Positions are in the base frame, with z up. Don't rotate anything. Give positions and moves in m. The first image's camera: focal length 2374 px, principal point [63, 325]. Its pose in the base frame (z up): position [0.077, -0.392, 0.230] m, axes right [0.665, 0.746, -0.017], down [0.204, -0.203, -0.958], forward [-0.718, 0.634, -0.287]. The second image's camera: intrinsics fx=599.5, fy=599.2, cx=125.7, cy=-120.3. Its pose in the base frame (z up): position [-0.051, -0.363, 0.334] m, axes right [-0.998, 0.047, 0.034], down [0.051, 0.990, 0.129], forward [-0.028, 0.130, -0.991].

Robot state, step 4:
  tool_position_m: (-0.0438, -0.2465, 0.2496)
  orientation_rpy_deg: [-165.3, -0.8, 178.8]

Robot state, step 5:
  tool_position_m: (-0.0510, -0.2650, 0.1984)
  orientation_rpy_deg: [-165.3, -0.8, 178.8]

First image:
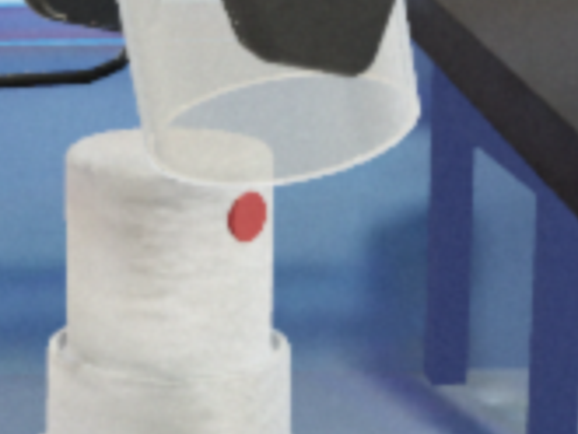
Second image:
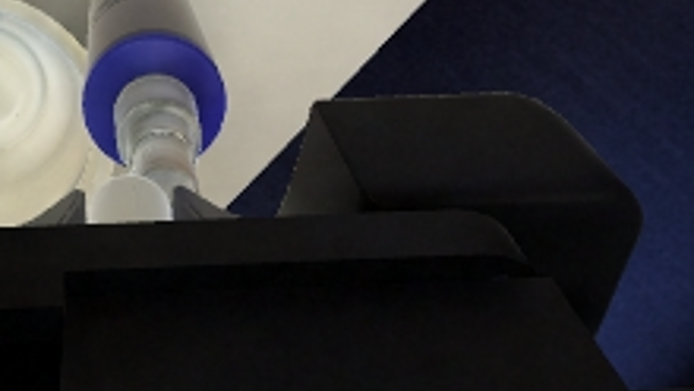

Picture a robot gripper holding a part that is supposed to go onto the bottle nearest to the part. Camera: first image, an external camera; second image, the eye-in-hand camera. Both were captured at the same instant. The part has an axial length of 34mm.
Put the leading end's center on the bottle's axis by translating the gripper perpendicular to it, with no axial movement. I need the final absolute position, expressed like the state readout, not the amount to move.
(-0.0615, -0.2674, 0.1984)
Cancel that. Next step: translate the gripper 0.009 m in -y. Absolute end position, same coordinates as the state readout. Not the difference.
(-0.0510, -0.2740, 0.1984)
